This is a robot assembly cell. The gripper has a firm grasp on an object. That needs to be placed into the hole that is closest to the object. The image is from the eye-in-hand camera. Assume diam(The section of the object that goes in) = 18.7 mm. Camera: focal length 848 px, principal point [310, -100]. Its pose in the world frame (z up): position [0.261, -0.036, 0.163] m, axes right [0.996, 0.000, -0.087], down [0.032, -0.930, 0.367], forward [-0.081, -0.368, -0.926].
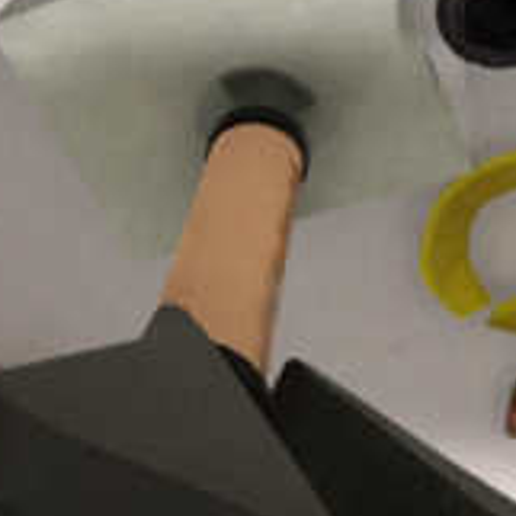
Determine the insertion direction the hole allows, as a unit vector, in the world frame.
[0.00, 0.00, -1.00]
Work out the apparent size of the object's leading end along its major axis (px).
103 px
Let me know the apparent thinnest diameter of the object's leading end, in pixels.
84 px
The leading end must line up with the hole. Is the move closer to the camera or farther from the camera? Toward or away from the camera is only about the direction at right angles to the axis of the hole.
closer
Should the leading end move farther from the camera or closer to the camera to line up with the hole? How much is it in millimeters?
closer, 4.8 mm
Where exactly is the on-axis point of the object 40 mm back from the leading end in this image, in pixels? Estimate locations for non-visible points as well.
[220, 329]
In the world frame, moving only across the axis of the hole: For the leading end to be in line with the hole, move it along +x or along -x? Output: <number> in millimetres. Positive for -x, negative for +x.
0.0
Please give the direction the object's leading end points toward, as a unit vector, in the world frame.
[-0.01, -0.01, -1.00]
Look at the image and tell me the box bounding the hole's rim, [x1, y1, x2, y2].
[196, 66, 323, 174]
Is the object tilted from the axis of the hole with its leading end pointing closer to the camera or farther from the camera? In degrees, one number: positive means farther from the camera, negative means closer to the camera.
1
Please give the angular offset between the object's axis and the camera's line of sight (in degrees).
38°
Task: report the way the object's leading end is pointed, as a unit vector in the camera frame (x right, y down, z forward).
[0.08, -0.36, 0.93]
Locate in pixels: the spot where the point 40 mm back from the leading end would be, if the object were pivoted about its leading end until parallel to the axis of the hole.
[218, 331]
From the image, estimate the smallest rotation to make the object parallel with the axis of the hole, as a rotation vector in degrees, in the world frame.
[1, 0, 0]
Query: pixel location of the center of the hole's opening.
[259, 122]
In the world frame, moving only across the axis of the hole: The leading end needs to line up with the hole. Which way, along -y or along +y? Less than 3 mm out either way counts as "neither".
+y
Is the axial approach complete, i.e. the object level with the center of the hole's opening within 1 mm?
yes
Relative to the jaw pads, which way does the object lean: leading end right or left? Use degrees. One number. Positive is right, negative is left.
1
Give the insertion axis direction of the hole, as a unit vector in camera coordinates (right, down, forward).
[0.09, -0.37, 0.93]
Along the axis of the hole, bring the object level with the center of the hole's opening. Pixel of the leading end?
[260, 144]
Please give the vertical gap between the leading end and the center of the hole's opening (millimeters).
0.4 mm
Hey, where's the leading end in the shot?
[260, 146]
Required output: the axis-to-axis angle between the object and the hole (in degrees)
1°
